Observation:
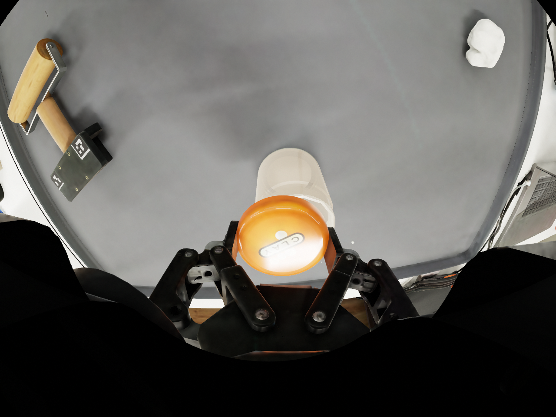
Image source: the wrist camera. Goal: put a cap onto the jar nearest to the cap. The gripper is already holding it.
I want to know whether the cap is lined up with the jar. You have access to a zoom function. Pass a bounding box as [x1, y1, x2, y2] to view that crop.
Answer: [200, 140, 400, 340]
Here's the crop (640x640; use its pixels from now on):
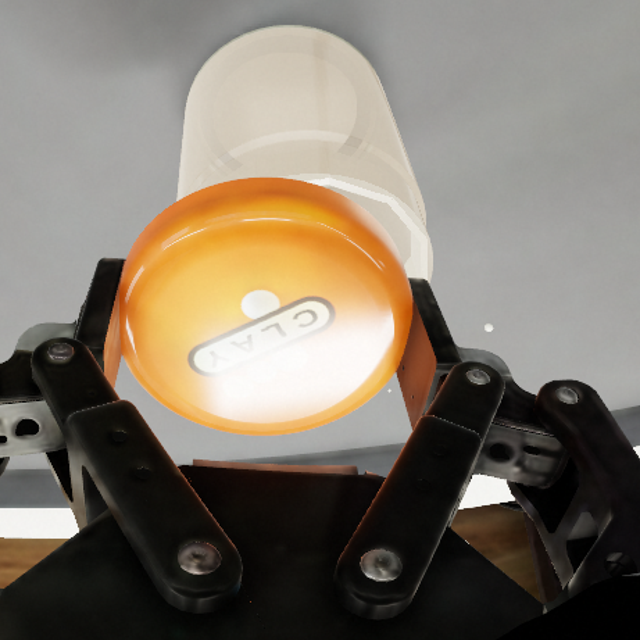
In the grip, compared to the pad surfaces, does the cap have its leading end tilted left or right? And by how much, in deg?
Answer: 0°
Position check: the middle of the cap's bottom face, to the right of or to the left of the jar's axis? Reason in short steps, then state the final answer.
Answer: Leading end at (263, 303), jar at (307, 280)
Gap along the axis ≈ 7.4 mm
Pushed straight on, it lands at (262, 282)
Its miss has a component of 44.9 px left
Scale that way ≈ 3.86 px/mm
Offset = 44.9 / 3.86 = 11.6 mm
Final answer: Left
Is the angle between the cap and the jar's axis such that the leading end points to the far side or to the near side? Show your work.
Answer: If it were straight, the cap would be seen about 45° from end-on
It's seen about 37° from end-on
Its tail end leans 45 - 37 = 8° to the near side, so its leading end points to the far side
Final answer: Far side
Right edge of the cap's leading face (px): (406, 290)
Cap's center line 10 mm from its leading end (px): (264, 328)
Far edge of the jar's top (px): (312, 361)
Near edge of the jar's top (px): (301, 179)
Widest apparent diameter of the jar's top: 248 px
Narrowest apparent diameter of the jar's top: 180 px
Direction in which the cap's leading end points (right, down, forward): [-0.01, -0.51, 0.86]
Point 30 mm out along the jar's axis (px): (318, 369)
